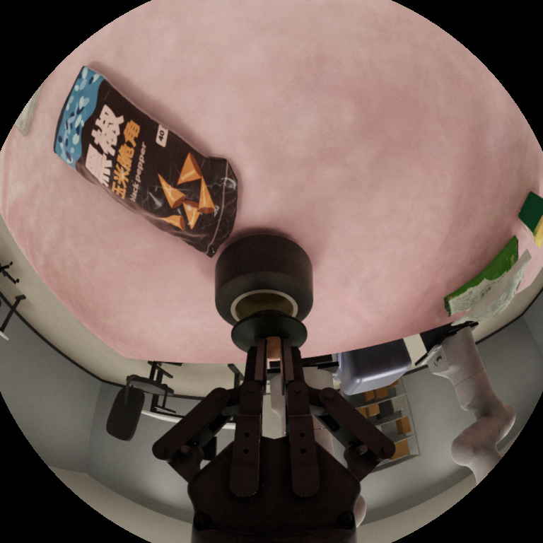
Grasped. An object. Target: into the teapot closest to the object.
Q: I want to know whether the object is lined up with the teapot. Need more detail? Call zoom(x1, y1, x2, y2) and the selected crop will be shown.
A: zoom(210, 260, 340, 390)
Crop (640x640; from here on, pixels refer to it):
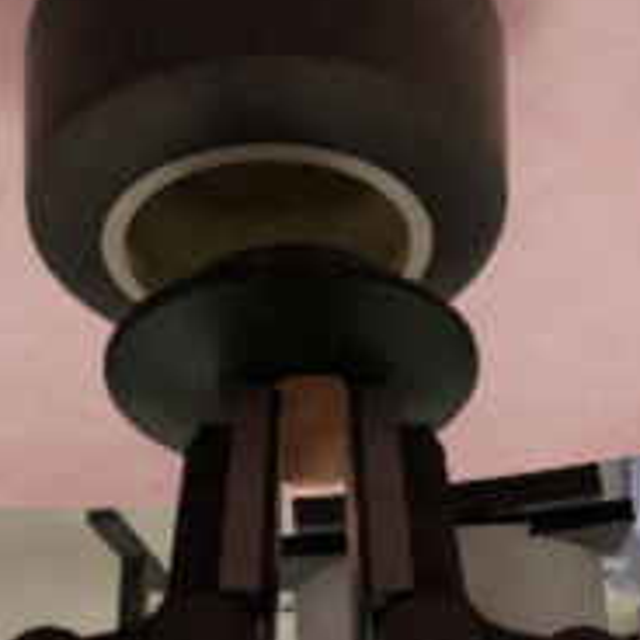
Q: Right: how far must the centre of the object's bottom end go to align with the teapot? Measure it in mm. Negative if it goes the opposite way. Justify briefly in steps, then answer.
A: Leading end at (290, 323), teapot at (267, 255)
Gap along the axis ≈ 13.6 mm
Pushed straight in, it lands at (288, 257)
Its miss has a component of 21.1 px right
Scale that way ≈ 5.71 px/mm
Offset = 21.1 / 5.71 = 3.7 mm
Answer: -3.7
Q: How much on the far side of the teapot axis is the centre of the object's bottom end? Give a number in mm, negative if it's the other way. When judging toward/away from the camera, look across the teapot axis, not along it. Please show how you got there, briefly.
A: Leading end at (290, 323), teapot at (267, 255)
Gap along the axis ≈ 13.6 mm
Pushed straight in, it lands at (288, 257)
Its miss has a component of 2.5 px away from the camera
Scale that way ≈ 3.31 px/mm
Offset = 2.5 / 3.31 = 0.8 mm
Answer: 0.8
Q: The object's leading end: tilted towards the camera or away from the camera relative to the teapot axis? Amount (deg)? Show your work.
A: Leading end at (290, 323)
20 mm back along its center line: (292, 424)
If it were straight, that would be at (294, 429)
The difference has a component of 4.5 px towards the camera
At about 2.76 px/mm, that's 4.5 / 2.76 = 1.6 mm
Its tail end leans asin(1.6 / 20) = 5° that way, so its leading end points away from the camera
Answer: away, 5 deg
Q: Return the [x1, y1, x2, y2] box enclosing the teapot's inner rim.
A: [123, 161, 410, 330]
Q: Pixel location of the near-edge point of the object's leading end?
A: (289, 241)
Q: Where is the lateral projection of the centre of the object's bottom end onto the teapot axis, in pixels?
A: (268, 321)
